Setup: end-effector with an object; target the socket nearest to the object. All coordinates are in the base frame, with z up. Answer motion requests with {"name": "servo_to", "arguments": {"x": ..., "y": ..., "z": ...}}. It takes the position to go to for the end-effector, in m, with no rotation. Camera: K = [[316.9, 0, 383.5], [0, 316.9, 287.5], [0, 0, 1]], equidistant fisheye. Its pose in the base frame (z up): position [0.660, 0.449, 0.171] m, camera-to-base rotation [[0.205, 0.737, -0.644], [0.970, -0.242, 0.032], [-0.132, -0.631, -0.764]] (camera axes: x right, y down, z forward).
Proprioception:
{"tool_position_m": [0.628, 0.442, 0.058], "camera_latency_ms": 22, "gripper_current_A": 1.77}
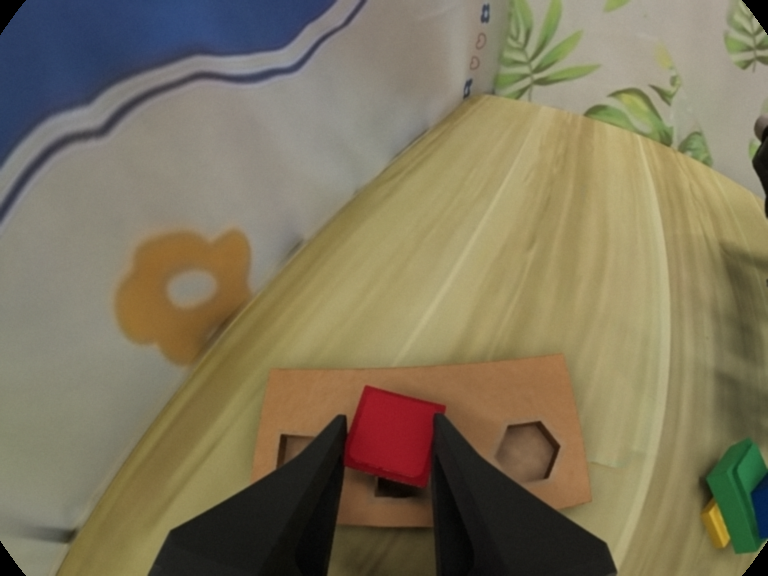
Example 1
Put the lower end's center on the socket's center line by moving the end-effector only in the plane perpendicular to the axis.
{"name": "servo_to", "arguments": {"x": 0.635, "y": 0.446, "z": 0.058}}
